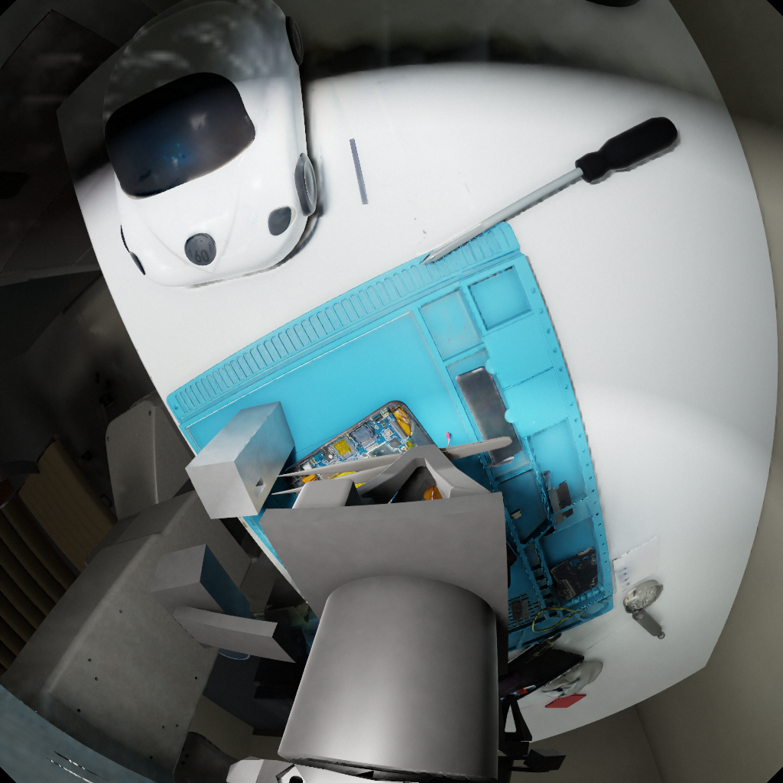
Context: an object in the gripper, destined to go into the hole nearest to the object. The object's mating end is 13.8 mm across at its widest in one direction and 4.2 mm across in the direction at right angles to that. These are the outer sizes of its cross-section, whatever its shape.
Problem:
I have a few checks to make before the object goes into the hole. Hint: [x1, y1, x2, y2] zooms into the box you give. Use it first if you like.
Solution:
[200, 440, 350, 590]
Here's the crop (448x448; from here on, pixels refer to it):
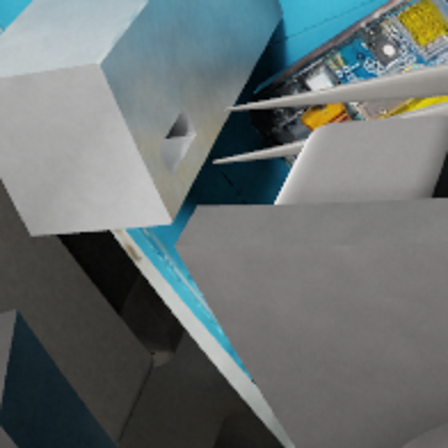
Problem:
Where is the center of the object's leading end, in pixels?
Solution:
(218, 135)
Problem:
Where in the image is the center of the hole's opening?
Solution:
(178, 140)
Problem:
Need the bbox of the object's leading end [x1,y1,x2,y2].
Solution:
[212, 107, 225, 164]
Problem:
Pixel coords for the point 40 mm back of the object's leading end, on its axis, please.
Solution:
(415, 104)
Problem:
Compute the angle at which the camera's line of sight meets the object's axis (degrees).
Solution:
65°
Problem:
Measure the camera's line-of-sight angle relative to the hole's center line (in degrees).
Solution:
62°
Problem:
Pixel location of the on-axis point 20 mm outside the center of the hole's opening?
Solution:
(267, 128)
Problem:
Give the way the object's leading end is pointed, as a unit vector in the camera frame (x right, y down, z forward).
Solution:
[-0.98, 0.21, 0.07]
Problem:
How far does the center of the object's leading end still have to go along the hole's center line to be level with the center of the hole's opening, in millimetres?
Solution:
11 mm
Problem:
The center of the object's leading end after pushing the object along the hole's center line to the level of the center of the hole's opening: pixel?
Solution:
(167, 142)
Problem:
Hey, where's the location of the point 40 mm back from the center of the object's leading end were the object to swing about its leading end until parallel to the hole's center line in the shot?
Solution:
(414, 106)
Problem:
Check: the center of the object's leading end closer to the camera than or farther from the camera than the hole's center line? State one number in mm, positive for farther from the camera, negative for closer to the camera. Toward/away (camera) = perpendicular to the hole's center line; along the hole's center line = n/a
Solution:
-5
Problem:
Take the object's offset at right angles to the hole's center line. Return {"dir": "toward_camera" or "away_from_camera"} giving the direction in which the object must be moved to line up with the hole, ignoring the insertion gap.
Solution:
{"dir": "away_from_camera"}
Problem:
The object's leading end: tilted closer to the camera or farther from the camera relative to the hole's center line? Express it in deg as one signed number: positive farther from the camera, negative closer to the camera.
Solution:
-1
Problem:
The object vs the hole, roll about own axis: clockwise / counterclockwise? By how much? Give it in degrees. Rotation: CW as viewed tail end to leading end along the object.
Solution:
Counterclockwise, 17°
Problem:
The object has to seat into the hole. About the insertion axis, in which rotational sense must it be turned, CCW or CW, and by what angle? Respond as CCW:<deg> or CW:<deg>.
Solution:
CW:17
